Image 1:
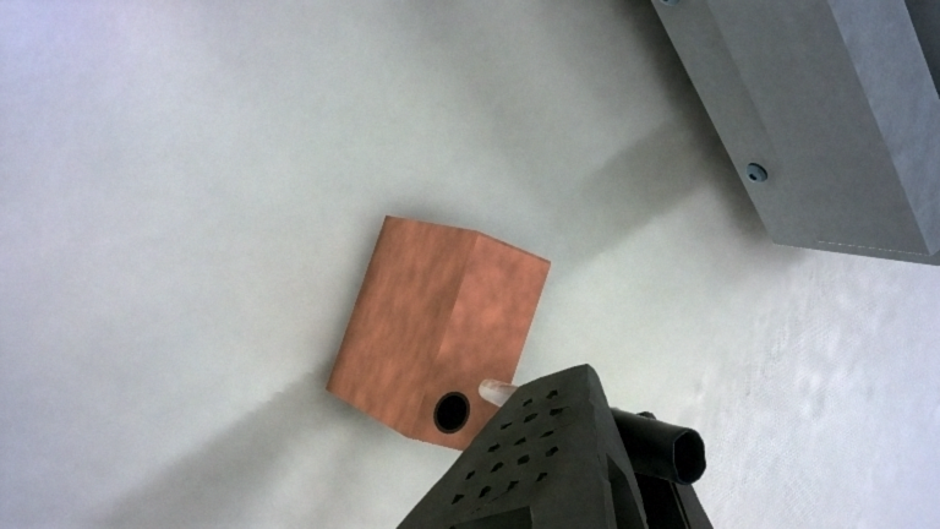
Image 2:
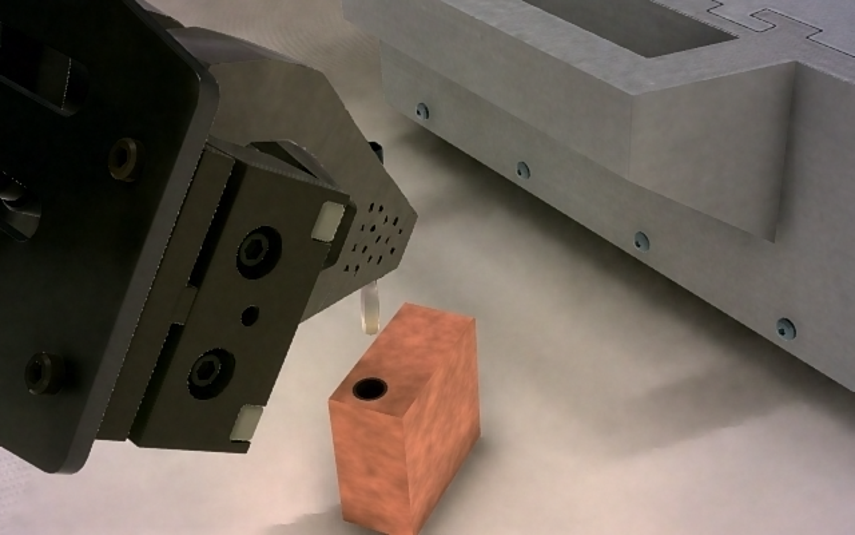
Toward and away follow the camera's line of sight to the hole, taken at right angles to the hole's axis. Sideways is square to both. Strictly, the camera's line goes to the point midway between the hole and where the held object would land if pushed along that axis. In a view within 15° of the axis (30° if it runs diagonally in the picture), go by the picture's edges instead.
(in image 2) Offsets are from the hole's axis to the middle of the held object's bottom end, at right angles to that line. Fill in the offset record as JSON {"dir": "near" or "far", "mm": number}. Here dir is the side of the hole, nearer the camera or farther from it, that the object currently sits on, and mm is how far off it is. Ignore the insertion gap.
{"dir": "far", "mm": 7}
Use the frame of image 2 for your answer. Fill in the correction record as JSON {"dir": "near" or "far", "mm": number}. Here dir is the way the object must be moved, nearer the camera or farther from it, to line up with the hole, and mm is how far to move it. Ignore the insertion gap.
{"dir": "near", "mm": 7}
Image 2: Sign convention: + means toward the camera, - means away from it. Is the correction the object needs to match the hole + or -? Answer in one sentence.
The correction is +.
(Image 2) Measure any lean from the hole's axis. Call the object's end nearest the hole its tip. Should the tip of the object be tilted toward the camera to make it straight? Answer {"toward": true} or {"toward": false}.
{"toward": false}
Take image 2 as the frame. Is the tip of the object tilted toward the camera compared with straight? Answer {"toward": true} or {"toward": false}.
{"toward": true}
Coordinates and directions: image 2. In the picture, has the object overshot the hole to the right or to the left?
It has overshot to the right.
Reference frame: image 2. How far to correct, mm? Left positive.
1 mm
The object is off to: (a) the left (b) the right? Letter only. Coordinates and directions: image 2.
b
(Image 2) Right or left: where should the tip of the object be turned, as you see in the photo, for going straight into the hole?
right
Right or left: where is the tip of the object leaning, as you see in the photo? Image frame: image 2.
left
